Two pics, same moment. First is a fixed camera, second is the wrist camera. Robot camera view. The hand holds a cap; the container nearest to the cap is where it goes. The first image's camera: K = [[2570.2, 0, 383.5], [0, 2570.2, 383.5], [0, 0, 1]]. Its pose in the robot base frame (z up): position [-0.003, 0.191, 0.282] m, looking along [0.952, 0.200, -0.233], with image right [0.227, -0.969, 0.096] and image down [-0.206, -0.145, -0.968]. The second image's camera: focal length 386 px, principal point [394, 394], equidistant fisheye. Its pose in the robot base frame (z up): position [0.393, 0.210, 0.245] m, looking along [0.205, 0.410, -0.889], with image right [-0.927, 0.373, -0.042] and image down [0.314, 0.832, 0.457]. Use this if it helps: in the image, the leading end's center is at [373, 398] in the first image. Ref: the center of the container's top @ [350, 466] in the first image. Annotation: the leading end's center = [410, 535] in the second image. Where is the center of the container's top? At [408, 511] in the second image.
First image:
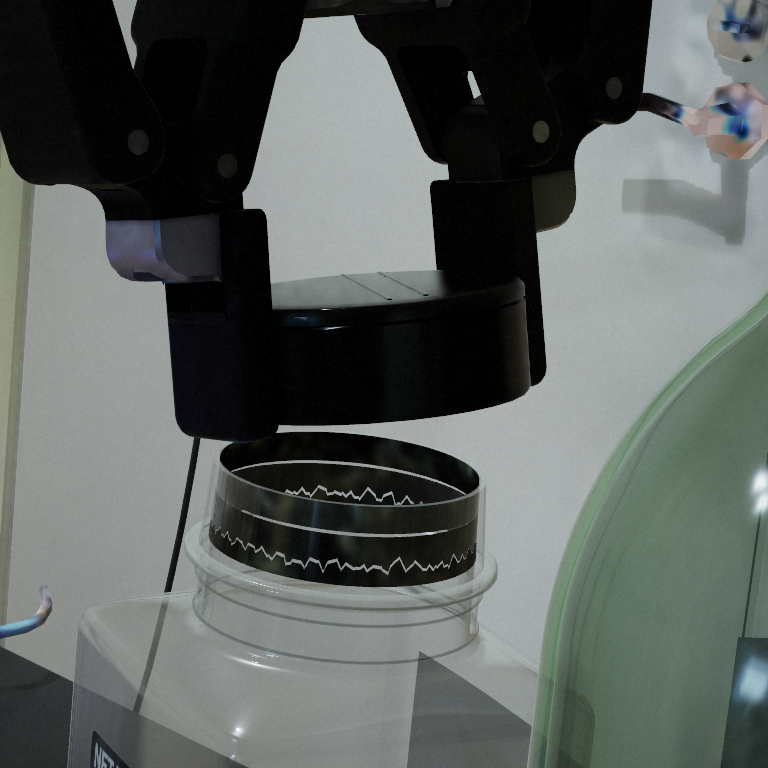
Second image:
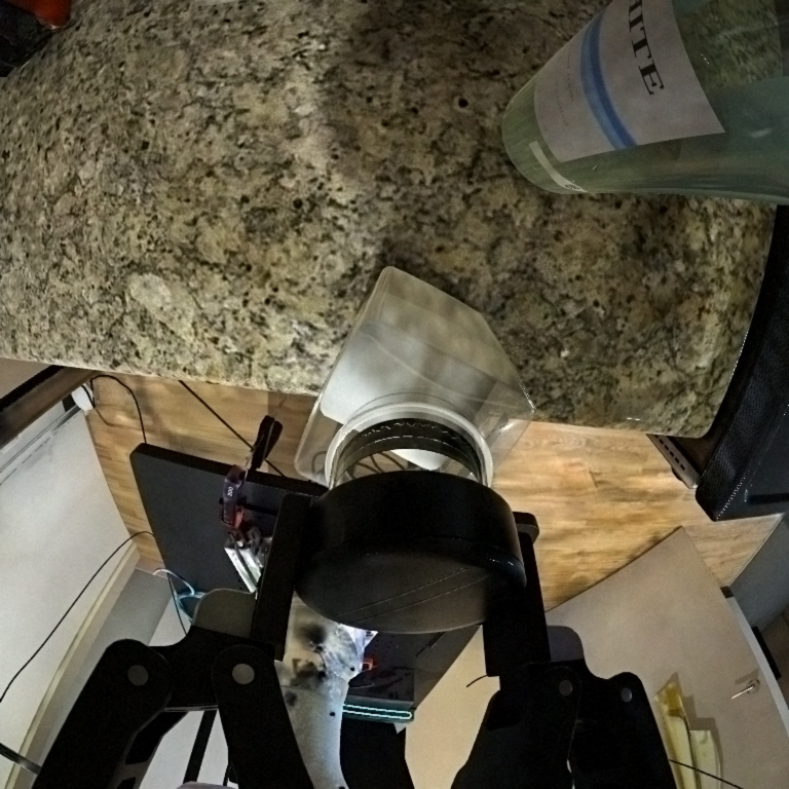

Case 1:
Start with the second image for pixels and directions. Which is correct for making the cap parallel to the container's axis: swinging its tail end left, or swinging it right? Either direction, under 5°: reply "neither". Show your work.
Leading end at [410, 535]
10 mm back along its center line: [410, 569]
If it were straight, that would be at [409, 565]
The difference has a component of 0.8 px right
At about 4.08 px/mm, that's 0.8 / 4.08 = 0.2 mm
Its tail end leans asin(0.2 / 10) = 1° that way, so its leading end points left
Answer: neither
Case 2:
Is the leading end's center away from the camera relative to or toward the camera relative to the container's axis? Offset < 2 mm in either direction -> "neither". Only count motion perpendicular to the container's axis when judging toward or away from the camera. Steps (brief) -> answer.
The second image: leading end at [410, 535], container at [408, 511]
The first image: leading end at [373, 398], container at [350, 466]
Let g be the gap along the axis, d the offset away from the second image's camera, and s the offset to the right in the second image
s ≈ 0.7 mm
In the second image it looks 6.5 mm out along the axis: 0.7 g + 0.71 d = 6.5
In the first image it looks 12.1 mm out along the axis: 0.96 g + 0.15 d - 0.22 s = 12.1
Solving: g = 13.4 mm, d = -4.1 mm
Answer: Toward
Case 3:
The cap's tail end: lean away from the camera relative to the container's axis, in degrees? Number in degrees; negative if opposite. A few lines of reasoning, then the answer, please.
Leading end at [410, 535]
10 mm back along its center line: [410, 569]
If it were straight, that would be at [409, 565]
The difference has a component of 4.4 px away from the camera
At about 2.38 px/mm, that's 4.4 / 2.38 = 1.8 mm
Its tail end leans asin(1.8 / 10) = 10° that way, so its leading end points toward the camera
Answer: 10
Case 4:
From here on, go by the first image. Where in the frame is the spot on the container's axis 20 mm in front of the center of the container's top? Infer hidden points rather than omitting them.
[360, 356]
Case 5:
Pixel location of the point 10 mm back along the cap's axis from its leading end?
[369, 341]
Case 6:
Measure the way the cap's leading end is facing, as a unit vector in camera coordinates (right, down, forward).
[0.07, 0.99, 0.15]
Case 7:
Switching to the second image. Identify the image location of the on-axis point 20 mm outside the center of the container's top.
[407, 564]
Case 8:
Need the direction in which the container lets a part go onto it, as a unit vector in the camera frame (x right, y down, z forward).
[0.04, -0.46, 0.89]
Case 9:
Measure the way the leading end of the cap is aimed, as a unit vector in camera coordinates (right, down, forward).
[0.02, -0.61, 0.79]
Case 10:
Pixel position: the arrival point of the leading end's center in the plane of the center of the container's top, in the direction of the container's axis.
[410, 501]
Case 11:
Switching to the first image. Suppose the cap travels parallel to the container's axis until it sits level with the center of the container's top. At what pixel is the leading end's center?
[366, 472]
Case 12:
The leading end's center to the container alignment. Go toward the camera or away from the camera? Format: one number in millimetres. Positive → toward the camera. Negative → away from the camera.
-2.8
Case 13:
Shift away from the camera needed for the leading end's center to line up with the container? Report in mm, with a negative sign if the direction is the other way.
2.8
